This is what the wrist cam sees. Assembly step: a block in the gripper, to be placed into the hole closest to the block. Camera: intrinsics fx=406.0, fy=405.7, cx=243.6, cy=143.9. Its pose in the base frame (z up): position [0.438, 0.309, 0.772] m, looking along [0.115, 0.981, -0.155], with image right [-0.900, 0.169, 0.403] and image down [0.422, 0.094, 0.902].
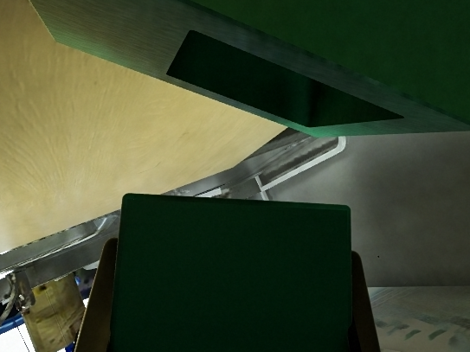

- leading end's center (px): (230, 204)
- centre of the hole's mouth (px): (266, 92)
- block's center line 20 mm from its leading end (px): (226, 279)
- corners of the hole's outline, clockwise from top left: (190, 28), (407, 118), (308, 127), (164, 73)
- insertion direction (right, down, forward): [0.30, -0.95, 0.09]
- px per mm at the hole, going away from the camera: 0.8
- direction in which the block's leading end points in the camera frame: [0.05, -0.98, 0.20]
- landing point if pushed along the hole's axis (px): (264, 96)
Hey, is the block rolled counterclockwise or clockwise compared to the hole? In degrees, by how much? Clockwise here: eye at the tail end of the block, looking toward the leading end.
counterclockwise, 11 deg
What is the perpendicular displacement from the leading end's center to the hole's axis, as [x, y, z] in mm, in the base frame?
[-1.0, -5.3, 0.5]
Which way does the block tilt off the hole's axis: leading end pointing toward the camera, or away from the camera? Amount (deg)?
away, 7 deg
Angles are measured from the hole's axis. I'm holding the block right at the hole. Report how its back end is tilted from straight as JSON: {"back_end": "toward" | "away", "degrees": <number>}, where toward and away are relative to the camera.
{"back_end": "toward", "degrees": 7}
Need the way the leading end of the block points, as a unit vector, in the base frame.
[-0.43, 0.12, -0.89]
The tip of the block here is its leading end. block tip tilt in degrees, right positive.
-14
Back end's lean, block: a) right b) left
a
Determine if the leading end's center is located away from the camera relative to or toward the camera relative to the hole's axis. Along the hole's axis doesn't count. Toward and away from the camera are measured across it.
away
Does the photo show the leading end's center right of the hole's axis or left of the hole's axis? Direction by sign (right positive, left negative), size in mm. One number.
-0.2
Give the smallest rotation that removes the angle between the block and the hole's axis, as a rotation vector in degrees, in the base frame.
[-2, 15, 3]
